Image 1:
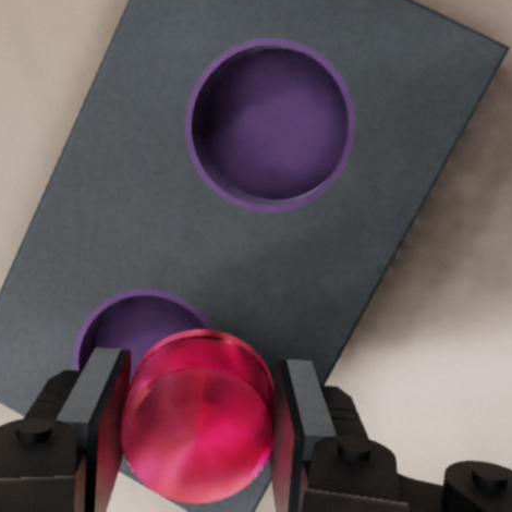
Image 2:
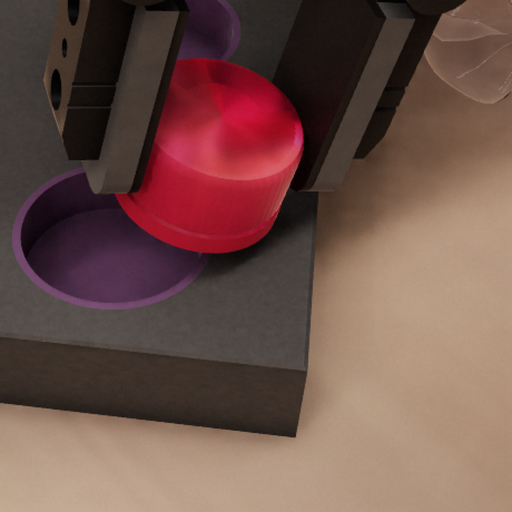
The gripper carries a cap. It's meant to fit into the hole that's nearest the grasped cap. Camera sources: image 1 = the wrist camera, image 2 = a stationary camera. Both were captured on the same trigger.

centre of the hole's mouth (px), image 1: (148, 368)
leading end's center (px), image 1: (201, 396)
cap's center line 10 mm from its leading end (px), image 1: (199, 420)
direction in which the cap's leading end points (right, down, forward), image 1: [-0.02, -0.23, 0.97]
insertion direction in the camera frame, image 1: [0.18, -0.12, 0.98]
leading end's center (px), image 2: (195, 187)
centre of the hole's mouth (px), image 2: (112, 232)
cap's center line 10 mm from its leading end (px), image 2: (211, 146)
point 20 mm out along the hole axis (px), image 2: (112, 148)
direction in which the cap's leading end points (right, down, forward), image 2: [-0.20, 0.61, 0.77]
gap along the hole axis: 0.87 cm
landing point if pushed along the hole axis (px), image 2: (193, 222)
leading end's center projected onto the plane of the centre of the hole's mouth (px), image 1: (211, 381)
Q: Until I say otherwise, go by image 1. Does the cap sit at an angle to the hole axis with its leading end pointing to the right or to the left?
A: left
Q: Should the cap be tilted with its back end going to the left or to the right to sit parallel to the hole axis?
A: left
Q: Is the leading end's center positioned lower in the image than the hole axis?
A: yes
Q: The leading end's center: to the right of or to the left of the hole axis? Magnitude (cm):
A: 1.44 cm right
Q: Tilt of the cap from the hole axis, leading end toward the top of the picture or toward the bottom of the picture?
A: up
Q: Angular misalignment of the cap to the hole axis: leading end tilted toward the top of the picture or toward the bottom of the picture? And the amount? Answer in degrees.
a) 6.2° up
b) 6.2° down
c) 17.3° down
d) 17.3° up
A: a
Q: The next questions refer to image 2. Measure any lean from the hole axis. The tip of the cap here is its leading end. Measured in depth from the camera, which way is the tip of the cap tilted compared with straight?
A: Away from the camera
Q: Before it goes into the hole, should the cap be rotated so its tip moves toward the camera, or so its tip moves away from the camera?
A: It should be rotated so its tip moves toward the camera.
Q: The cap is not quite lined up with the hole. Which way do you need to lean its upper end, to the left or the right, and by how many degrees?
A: To the left, 12.6°
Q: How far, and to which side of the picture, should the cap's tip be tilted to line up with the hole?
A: 12.6° to the right
